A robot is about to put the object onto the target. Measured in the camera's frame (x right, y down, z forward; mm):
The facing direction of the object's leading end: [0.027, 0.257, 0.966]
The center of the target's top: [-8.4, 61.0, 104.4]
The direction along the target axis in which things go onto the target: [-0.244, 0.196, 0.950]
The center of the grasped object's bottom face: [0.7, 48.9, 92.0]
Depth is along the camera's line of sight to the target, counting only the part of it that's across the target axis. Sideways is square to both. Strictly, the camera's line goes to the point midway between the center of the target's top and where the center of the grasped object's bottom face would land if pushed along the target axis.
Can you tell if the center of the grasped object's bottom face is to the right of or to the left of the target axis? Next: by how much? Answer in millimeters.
10 mm right
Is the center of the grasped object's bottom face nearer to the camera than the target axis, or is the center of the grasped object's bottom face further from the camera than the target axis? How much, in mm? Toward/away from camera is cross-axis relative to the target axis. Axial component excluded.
5 mm nearer
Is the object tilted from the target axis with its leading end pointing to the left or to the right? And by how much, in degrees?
11° right
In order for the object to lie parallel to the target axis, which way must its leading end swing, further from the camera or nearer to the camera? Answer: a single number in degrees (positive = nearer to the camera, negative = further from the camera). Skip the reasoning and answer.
+12
